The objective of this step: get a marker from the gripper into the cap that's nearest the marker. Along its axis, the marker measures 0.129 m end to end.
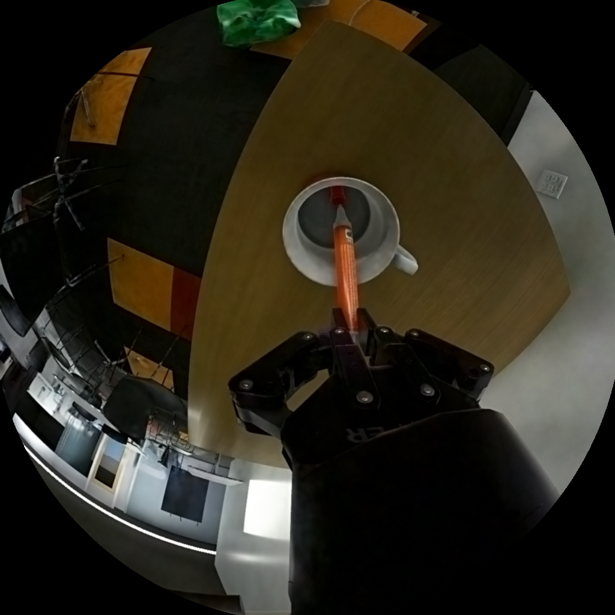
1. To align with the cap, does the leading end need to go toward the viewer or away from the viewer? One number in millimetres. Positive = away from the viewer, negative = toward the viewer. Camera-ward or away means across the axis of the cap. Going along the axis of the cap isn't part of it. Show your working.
Leading end at [340, 205], cap at [338, 201]
Gap along the axis ≈ 6.2 mm
Pushed straight in, it lands at [339, 200]
Its miss has a component of 1.3 px toward the viewer
Scale that way ≈ 0.63 px/mm
Offset = 1.3 / 0.63 = 2.1 mm
Final answer: 2.1
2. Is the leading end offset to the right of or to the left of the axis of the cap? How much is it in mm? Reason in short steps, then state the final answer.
Leading end at [340, 205], cap at [338, 201]
Gap along the axis ≈ 6.2 mm
Pushed straight in, it lands at [339, 200]
Its miss has a component of 1.6 px to the right
Scale that way ≈ 1.01 px/mm
Offset = 1.6 / 1.01 = 1.6 mm
Final answer: right, 1.6 mm
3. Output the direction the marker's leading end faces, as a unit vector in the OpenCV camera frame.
[0.00, -0.97, 0.24]
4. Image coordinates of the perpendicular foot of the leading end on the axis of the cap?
[338, 206]
